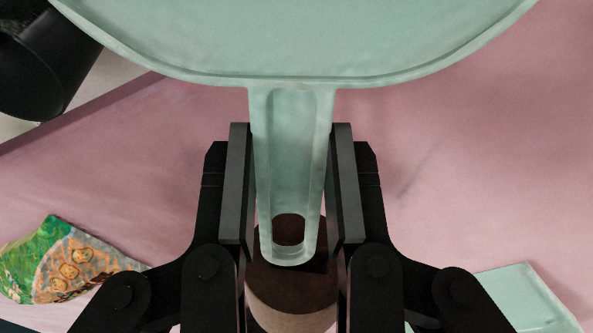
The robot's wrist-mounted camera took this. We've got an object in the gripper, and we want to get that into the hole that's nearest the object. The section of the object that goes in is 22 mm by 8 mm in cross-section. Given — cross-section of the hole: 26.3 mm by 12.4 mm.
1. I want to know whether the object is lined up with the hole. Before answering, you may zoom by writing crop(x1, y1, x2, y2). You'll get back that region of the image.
crop(170, 90, 410, 330)
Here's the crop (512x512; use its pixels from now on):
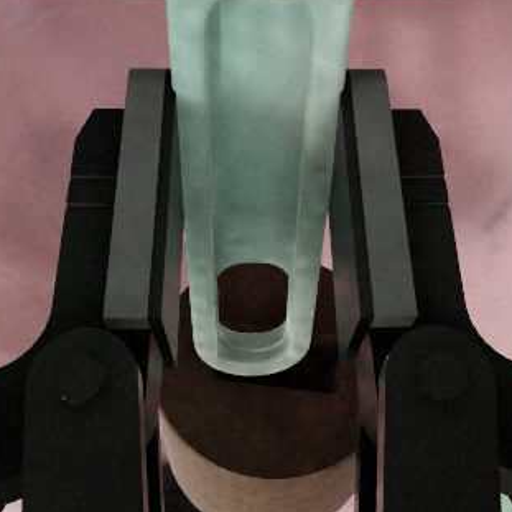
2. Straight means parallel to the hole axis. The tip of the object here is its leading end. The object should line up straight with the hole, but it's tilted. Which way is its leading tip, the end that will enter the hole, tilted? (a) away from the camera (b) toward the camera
b
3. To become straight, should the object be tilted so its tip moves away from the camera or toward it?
It should be tilted so its tip moves away from the camera.
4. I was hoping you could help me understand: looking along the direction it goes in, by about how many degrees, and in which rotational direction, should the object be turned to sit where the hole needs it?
8° clockwise
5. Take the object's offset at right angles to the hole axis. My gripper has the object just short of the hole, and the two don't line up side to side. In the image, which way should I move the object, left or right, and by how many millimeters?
Right, 4.2 mm
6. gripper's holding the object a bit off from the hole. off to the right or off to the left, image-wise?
to the left
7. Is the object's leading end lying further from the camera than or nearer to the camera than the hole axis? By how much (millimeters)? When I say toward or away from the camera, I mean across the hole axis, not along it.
2.1 mm nearer
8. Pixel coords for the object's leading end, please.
(251, 361)
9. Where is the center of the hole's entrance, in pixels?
(273, 356)
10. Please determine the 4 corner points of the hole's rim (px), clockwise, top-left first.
(212, 319), (342, 336), (338, 395), (201, 377)
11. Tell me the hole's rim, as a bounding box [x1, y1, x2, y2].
[201, 319, 342, 395]
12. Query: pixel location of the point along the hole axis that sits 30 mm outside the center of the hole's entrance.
(279, 274)
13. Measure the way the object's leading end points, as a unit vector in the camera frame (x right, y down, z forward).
[-0.03, 0.77, 0.63]
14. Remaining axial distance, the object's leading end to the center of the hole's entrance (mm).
1.8 mm
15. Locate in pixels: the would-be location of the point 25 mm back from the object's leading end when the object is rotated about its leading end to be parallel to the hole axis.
(252, 294)
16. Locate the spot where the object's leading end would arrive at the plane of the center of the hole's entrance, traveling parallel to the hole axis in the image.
(251, 365)
